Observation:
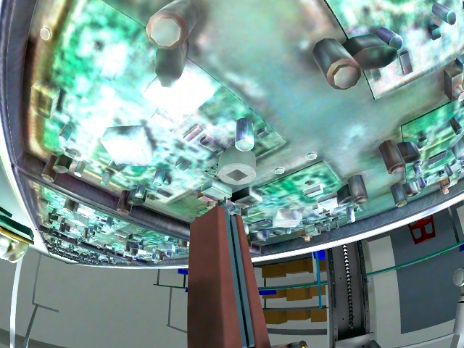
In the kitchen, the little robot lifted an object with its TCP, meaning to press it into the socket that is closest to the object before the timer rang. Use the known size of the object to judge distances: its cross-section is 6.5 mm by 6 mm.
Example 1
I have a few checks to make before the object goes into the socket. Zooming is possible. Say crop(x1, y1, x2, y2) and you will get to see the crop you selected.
crop(170, 140, 270, 240)
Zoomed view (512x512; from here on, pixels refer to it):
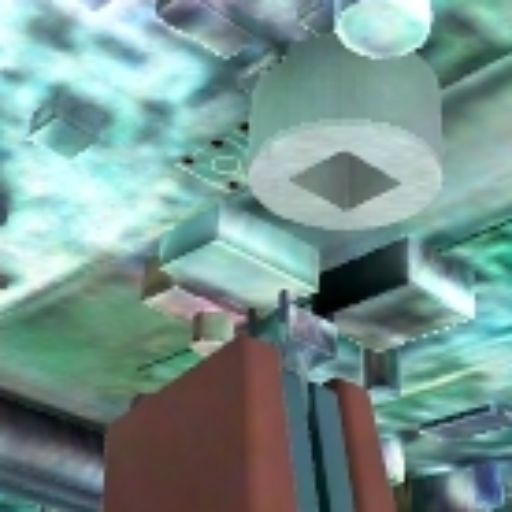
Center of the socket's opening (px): (345, 181)
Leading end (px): (291, 311)
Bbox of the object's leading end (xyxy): [247, 289, 335, 332]
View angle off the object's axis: 60.0°
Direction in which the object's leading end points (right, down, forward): [-0.02, -0.80, 0.61]
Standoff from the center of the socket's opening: 5.9 mm
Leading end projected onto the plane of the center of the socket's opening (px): (293, 257)

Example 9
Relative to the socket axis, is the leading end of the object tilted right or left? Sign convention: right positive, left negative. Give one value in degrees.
-2.0

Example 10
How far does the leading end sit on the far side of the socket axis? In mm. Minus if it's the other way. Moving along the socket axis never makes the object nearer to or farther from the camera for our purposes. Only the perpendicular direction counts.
14.1

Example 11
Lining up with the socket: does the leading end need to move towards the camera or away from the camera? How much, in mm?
Towards, 14.1 mm

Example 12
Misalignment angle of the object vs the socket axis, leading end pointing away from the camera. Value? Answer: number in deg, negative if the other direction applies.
4.8

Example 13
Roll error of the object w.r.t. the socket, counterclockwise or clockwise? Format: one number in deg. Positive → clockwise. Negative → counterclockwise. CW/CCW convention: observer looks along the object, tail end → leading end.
-0.8
